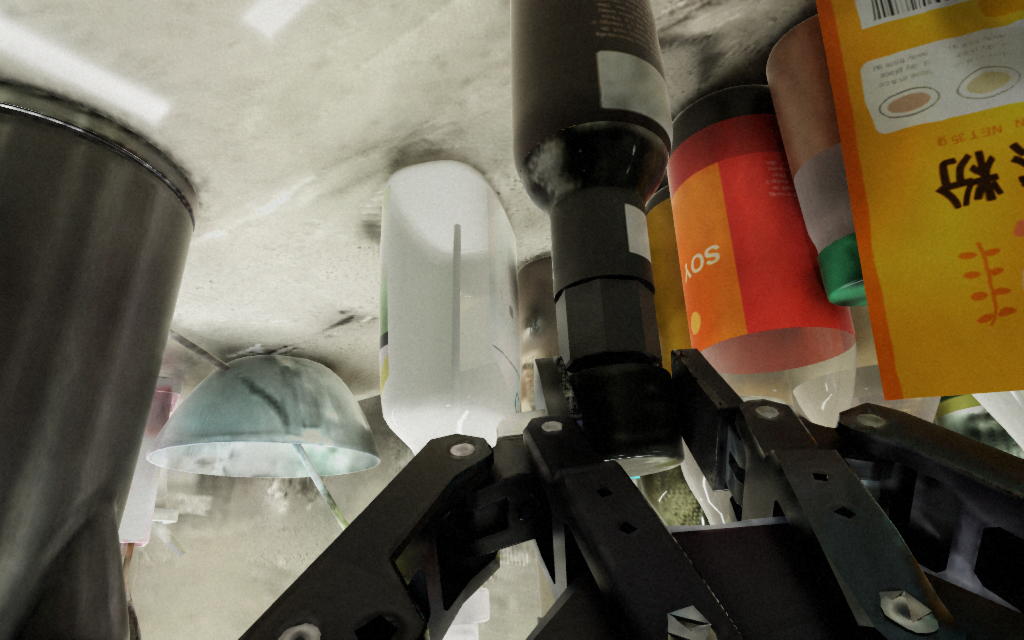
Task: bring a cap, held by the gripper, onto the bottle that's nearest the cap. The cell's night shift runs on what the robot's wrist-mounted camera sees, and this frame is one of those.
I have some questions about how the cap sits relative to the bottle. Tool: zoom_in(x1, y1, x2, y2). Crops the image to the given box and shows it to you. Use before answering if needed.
zoom_in(520, 290, 710, 480)
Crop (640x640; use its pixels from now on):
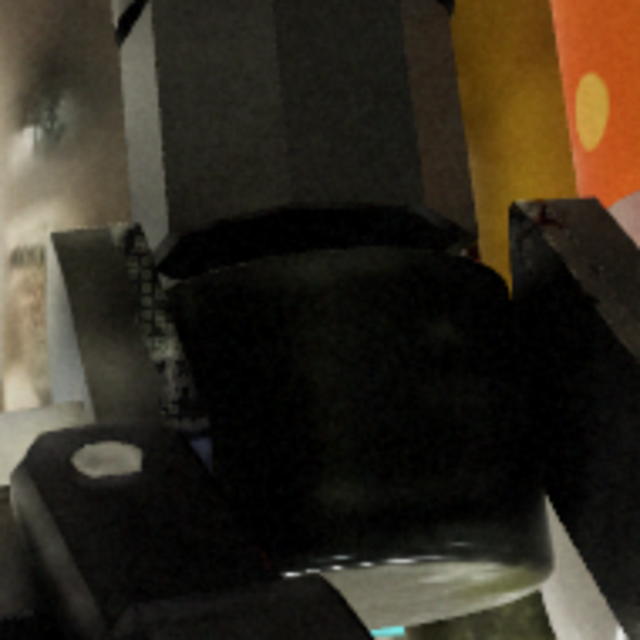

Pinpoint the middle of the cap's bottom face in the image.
(309, 312)

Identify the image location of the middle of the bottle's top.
(304, 255)

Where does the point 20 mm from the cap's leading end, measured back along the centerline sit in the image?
(345, 548)

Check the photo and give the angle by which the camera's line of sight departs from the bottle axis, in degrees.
73°

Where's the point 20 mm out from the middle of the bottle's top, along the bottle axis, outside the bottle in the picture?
(329, 492)

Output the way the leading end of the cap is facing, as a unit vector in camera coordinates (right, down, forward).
[-0.08, -0.91, 0.40]

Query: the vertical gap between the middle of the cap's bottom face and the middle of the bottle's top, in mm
4.0 mm

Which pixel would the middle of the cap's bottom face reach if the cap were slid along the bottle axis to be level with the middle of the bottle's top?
(304, 267)

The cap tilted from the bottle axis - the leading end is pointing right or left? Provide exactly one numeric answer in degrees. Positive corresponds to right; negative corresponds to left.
-3

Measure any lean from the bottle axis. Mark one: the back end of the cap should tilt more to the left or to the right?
left

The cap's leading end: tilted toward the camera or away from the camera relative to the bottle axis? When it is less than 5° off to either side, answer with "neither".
neither

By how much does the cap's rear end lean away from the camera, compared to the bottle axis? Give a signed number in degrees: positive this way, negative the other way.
-1

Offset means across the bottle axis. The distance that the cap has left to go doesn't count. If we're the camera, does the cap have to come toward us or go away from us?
toward us

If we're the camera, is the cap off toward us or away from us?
away from us
